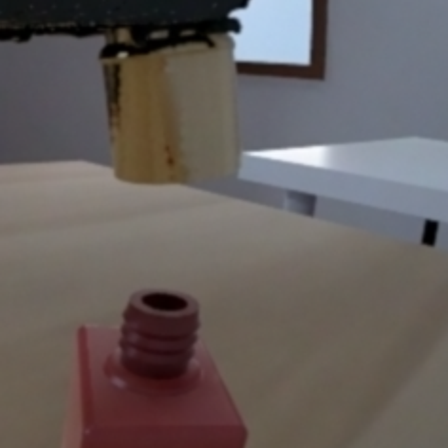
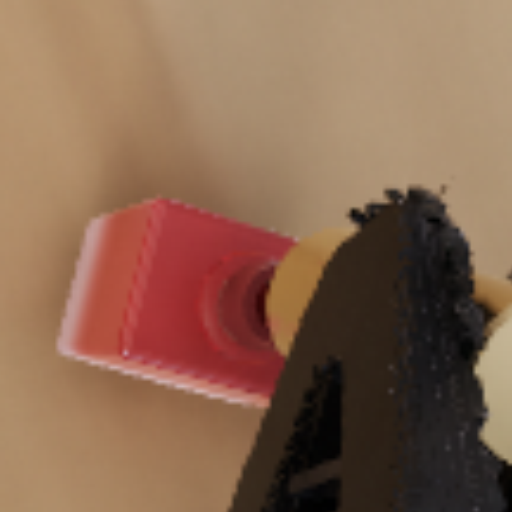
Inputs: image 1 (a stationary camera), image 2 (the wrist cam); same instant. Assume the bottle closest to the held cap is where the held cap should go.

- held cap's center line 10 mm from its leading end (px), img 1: (171, 92)
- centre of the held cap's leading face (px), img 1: (178, 168)
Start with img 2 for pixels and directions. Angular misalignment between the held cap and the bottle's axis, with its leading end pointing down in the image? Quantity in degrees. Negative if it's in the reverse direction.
-11
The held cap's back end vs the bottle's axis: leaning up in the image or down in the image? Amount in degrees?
11° down
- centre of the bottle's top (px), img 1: (164, 301)
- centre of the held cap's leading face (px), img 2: (340, 304)
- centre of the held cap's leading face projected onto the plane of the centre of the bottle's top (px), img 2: (278, 308)
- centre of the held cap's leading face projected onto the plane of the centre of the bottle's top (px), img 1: (161, 301)
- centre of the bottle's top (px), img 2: (280, 305)
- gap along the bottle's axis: 18.7 mm
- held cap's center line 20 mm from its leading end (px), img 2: (419, 336)
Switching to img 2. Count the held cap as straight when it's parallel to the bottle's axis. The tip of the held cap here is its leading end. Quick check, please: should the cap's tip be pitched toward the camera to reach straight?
Yes
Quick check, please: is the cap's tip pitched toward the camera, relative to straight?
No
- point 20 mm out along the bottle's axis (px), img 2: (347, 301)
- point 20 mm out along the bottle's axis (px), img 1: (182, 158)
